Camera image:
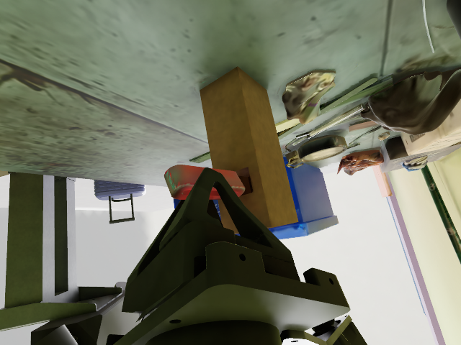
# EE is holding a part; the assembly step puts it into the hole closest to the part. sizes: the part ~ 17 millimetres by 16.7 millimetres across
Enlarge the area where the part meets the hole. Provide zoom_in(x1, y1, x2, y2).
zoom_in(170, 130, 280, 240)
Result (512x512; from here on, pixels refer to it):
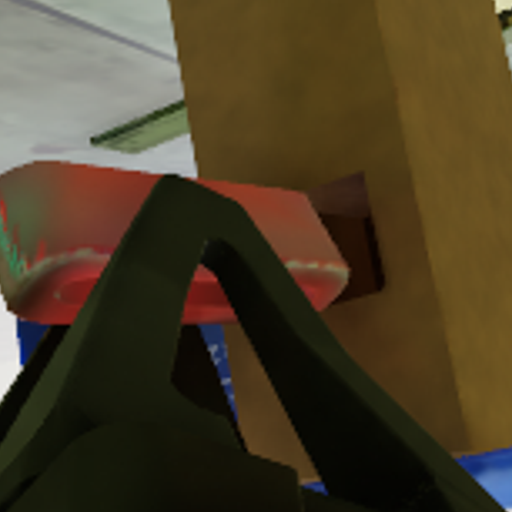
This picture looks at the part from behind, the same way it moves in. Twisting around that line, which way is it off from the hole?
Counterclockwise.
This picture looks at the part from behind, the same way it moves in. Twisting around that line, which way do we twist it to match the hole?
Clockwise.
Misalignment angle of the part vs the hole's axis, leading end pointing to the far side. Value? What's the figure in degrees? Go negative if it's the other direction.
-8.7
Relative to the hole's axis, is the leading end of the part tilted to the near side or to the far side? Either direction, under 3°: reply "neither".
Near side
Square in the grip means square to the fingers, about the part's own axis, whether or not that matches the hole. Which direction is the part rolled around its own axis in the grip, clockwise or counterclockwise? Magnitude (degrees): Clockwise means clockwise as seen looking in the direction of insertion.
Counterclockwise, 1.5°
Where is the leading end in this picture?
[318, 260]
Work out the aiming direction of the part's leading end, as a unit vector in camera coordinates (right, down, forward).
[0.70, 0.08, 0.71]
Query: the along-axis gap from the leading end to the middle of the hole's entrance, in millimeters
1.5 mm
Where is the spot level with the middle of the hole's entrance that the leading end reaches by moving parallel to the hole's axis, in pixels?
[323, 261]
